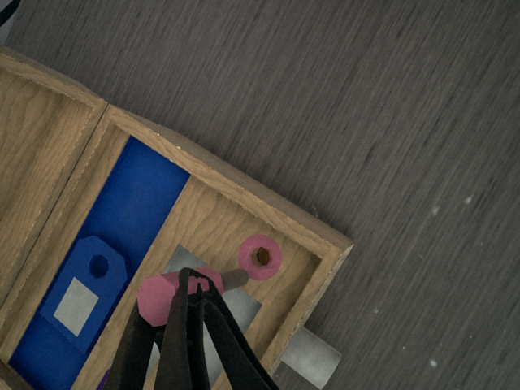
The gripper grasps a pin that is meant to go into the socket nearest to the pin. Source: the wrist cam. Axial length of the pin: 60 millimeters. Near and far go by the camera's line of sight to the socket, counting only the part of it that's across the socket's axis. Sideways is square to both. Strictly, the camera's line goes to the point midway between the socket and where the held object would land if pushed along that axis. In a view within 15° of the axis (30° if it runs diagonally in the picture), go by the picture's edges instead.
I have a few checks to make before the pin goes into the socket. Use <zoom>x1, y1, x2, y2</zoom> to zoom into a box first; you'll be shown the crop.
<zoom>200, 220, 300, 320</zoom>
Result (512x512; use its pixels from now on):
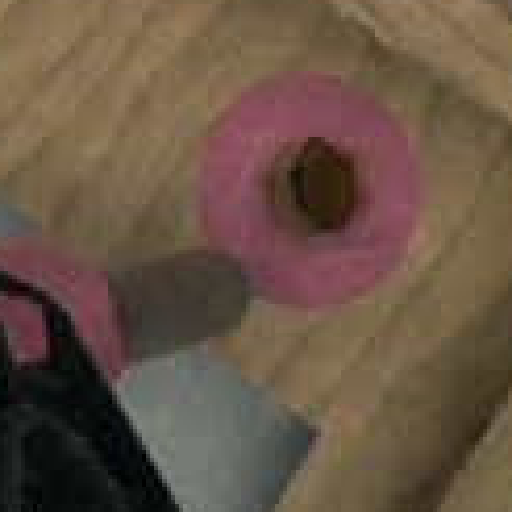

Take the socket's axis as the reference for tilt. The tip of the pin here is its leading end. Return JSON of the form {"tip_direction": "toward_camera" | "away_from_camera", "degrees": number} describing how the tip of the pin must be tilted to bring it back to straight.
{"tip_direction": "away_from_camera", "degrees": 6}

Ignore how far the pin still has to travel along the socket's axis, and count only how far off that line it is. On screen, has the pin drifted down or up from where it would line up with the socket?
Down

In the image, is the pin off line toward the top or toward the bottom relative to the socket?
Toward the bottom

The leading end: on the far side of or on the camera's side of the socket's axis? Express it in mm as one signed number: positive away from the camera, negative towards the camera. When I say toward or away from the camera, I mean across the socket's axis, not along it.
5

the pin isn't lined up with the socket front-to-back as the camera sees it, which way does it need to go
forward, toward the camera

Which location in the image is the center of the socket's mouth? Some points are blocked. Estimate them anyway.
(305, 190)

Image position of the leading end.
(227, 286)

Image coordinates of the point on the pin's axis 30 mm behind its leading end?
(43, 337)

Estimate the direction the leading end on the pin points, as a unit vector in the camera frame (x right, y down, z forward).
[0.41, 0.06, 0.91]

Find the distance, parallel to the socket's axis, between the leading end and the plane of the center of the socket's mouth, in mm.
15 mm

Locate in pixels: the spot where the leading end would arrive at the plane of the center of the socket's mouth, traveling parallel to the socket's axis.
(280, 265)

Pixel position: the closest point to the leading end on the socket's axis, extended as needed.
(254, 205)
